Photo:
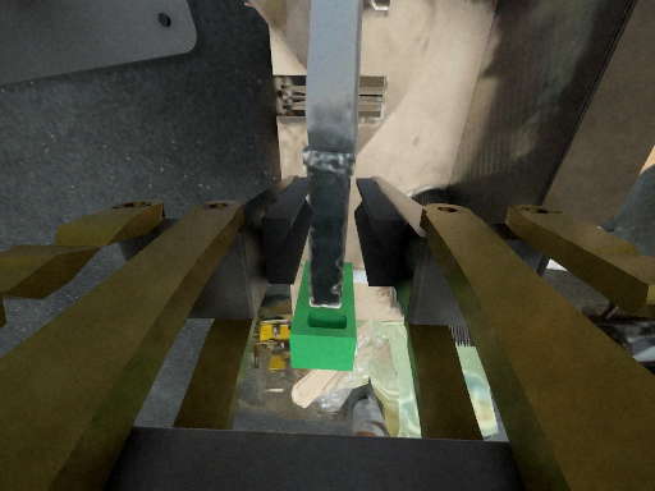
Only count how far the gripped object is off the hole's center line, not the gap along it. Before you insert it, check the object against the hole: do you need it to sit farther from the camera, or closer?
Closer
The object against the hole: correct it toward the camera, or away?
toward the camera
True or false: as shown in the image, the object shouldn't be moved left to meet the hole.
True
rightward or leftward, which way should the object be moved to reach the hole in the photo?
rightward
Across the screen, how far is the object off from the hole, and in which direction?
2 mm to the left
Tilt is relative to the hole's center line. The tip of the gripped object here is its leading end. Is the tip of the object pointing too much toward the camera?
No
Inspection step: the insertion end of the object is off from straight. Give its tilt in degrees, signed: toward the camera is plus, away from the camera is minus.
-2°
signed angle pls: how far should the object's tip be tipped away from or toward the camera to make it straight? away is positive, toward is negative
-2°
